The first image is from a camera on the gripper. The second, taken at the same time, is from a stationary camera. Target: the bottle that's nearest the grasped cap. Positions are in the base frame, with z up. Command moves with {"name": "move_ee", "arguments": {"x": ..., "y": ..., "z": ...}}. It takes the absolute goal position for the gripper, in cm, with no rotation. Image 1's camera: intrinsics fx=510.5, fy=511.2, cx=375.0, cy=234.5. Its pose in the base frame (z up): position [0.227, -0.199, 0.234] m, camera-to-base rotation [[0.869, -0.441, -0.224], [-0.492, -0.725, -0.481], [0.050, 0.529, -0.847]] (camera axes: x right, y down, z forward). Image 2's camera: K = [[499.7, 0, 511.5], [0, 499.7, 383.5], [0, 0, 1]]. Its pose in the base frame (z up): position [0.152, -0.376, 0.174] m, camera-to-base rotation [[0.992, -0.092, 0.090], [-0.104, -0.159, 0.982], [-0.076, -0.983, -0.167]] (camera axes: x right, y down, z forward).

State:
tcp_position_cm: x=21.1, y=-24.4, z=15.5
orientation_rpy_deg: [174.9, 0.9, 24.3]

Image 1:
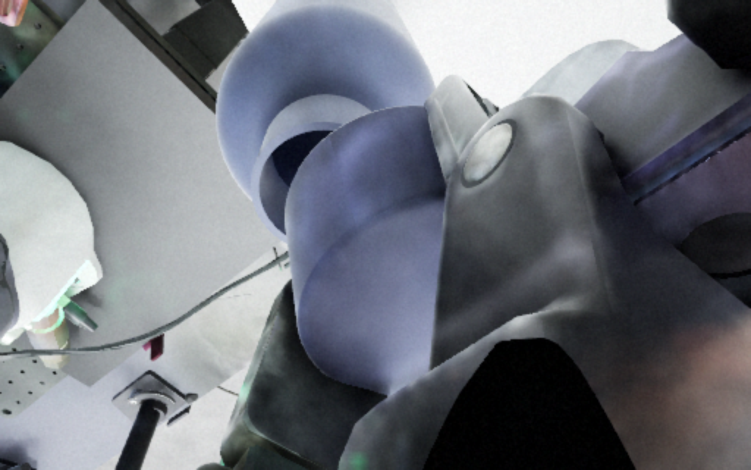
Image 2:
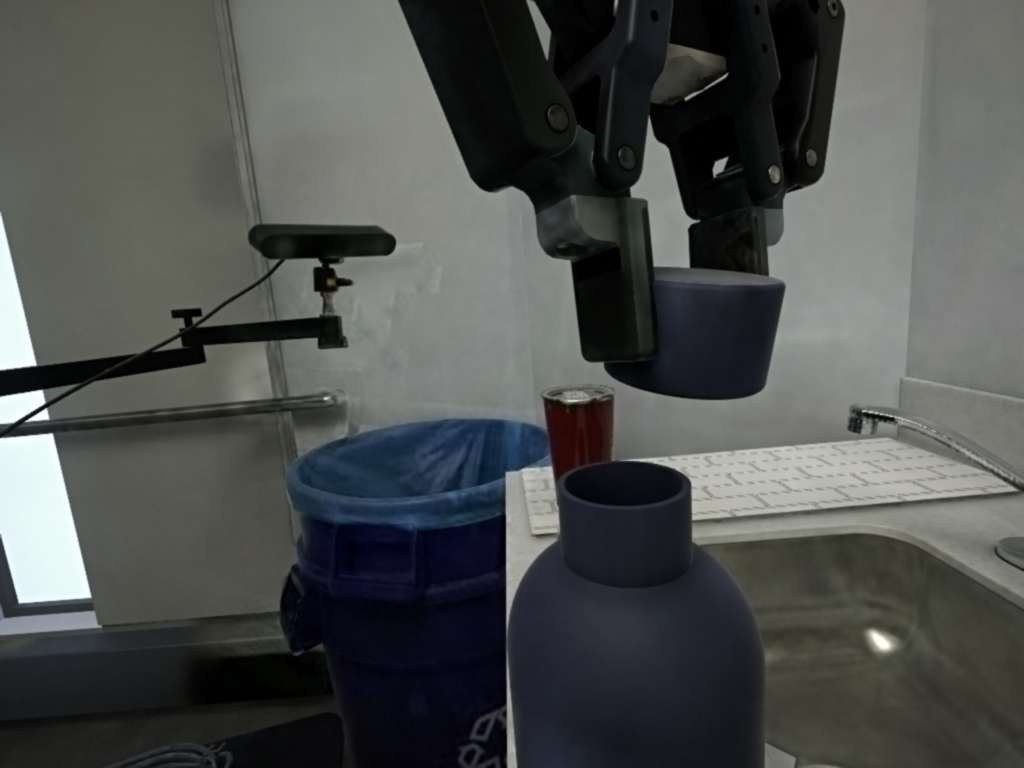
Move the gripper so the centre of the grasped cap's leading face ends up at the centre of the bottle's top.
{"name": "move_ee", "arguments": {"x": 19.3, "y": -24.6, "z": 12.6}}
